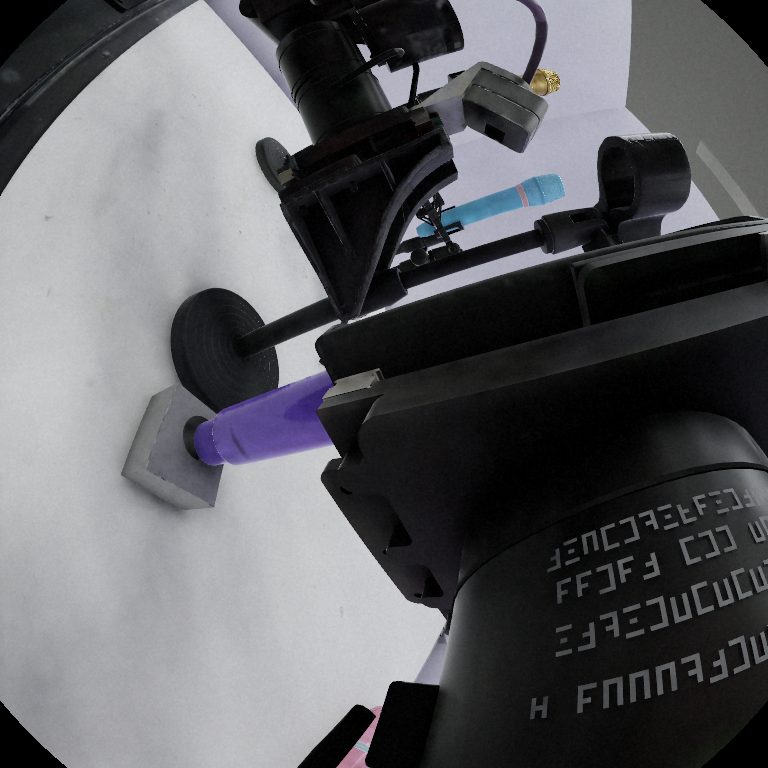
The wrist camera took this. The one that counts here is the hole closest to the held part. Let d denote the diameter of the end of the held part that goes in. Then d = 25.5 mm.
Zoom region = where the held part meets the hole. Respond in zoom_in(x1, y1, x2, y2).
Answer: zoom_in(140, 360, 310, 530)
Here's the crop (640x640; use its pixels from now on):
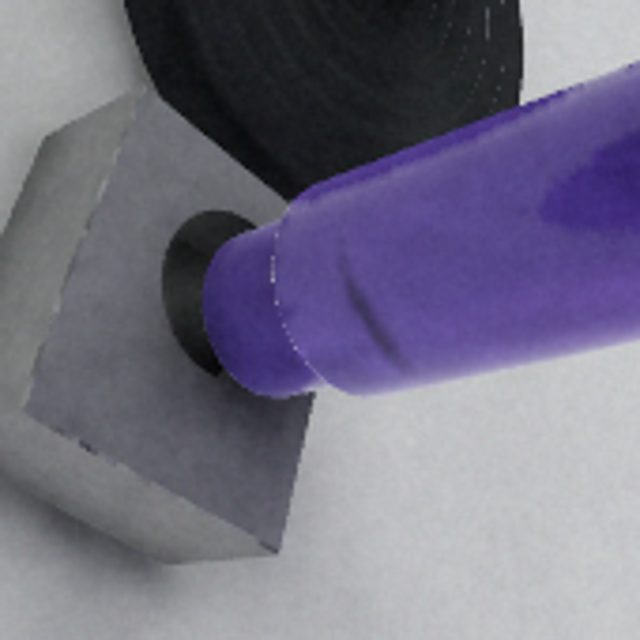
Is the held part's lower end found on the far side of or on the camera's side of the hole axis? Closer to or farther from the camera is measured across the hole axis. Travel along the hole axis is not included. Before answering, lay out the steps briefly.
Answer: Leading end at (262, 315), hole at (230, 295)
Gap along the axis ≈ 4.3 mm
Pushed straight in, it lands at (245, 320)
Its miss has a component of 7.1 px away from the camera
Scale that way ≈ 4.76 px/mm
Offset = 7.1 / 4.76 = 1.5 mm
=> Far side
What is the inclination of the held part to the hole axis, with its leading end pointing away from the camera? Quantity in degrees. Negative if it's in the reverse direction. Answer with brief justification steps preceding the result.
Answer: If it were straight, the held part would be seen about 42° from end-on
It's seen about 42° from end-on
Its rear end leans 42 - 42 = 0°
=> 0
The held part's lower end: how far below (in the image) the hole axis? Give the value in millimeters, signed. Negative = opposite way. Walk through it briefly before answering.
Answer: Leading end at (262, 315), hole at (230, 295)
Gap along the axis ≈ 4.3 mm
Pushed straight in, it lands at (245, 320)
Its miss has a component of 28.1 px down in the image
Scale that way ≈ 6.6 px/mm
Offset = 28.1 / 6.6 = 4.3 mm
=> 4.3
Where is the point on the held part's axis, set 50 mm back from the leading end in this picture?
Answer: (508, 243)
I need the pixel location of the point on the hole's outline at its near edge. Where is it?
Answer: (166, 314)
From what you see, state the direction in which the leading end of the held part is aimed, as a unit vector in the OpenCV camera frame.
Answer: [-0.91, 0.28, 0.30]
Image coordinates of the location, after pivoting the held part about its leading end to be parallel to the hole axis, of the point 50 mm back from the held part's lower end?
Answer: (507, 245)
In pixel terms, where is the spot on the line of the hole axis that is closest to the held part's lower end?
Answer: (247, 290)
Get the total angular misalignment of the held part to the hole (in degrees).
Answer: 0 deg
